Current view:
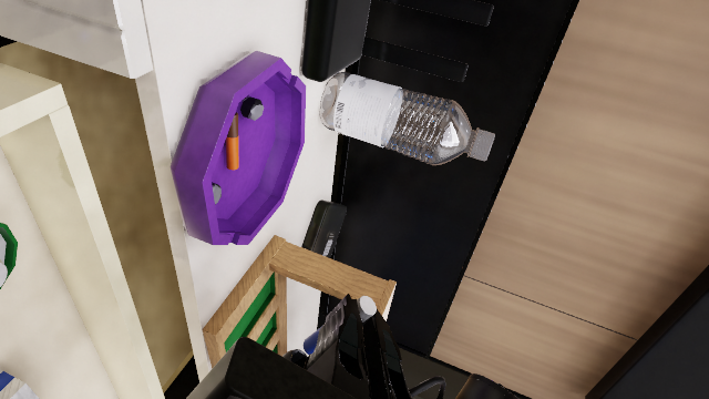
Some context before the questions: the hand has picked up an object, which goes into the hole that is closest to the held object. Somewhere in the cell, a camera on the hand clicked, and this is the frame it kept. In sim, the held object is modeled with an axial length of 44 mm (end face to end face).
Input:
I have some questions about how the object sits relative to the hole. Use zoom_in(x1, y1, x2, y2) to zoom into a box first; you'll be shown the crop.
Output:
zoom_in(240, 279, 360, 399)
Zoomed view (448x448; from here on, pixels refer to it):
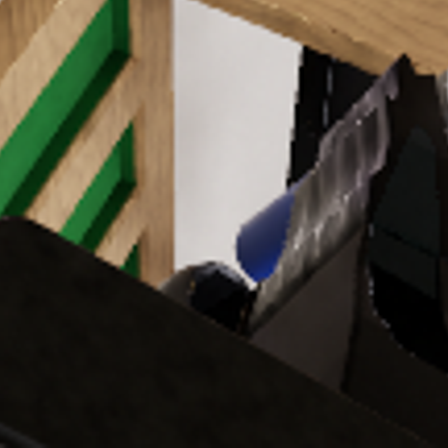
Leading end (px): x=261, y=254
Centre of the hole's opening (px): x=224, y=307
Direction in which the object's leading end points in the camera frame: [-0.60, 0.58, 0.56]
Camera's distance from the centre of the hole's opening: 22.6 cm
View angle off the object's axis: 40°
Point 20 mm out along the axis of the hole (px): x=329, y=237
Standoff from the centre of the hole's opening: 10.0 mm
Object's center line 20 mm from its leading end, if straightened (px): x=370, y=180
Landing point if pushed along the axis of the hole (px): x=209, y=289
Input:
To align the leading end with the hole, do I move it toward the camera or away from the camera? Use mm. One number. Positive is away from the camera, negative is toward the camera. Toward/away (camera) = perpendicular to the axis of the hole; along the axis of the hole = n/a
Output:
0.6
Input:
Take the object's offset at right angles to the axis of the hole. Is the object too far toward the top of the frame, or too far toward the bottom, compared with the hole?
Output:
Too far toward the top
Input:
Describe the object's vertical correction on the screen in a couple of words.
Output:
Move it down
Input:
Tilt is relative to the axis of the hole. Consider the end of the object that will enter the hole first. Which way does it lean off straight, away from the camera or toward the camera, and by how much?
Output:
Away from the camera, 9°
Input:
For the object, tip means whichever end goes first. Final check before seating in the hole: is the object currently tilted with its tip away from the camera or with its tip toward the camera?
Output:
It is tilted with its tip 9° away from the camera.
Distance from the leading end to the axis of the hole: 3.0 mm
